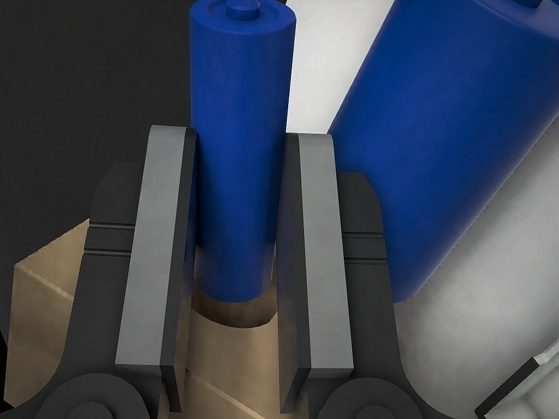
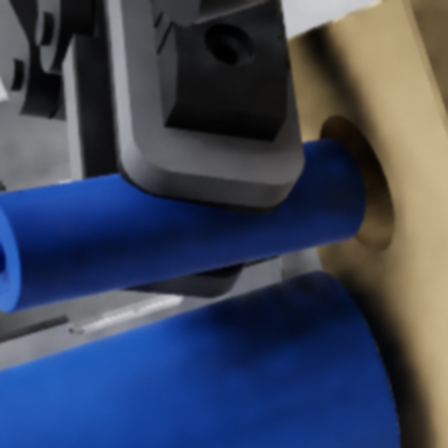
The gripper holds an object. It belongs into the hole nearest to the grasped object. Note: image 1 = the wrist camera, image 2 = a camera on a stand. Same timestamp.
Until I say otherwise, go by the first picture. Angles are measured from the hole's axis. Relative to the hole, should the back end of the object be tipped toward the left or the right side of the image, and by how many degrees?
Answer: Toward the right side, 12.1 degrees
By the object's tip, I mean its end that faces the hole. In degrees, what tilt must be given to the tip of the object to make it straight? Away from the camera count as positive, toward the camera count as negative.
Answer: -5.7°
